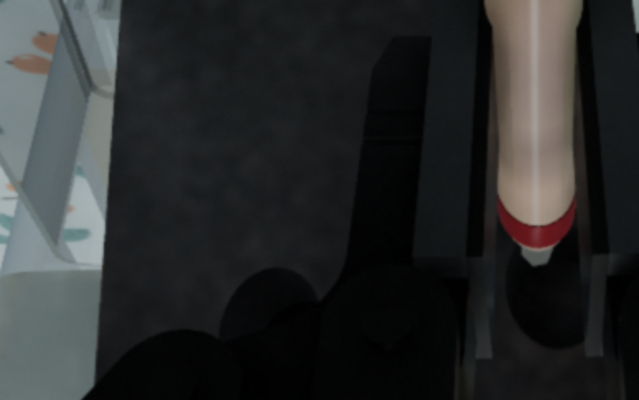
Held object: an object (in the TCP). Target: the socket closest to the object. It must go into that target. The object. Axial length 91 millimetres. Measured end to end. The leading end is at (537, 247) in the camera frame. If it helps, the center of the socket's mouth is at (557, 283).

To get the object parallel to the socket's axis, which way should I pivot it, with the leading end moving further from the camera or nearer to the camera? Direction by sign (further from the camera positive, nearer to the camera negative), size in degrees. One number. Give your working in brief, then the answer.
If it were straight, the object would be seen about 20° from end-on
It's seen about 30° from end-on
Its tail end leans 30 - 20 = 10° further from the camera, so its leading end points nearer to the camera
=> 10

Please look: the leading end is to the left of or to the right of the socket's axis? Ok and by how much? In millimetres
2.0 mm left

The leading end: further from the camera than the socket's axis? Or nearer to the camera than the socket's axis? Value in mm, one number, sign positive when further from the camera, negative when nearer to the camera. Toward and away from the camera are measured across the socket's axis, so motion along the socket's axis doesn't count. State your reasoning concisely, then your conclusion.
Leading end at (537, 247), socket at (557, 283)
Gap along the axis ≈ 3.6 mm
Pushed straight in, it lands at (539, 255)
Its miss has a component of 31.4 px further from the camera
Scale that way ≈ 6.27 px/mm
Offset = 31.4 / 6.27 = 5.0 mm
=> 5.0

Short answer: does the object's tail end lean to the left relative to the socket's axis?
no
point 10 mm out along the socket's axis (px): (553, 262)
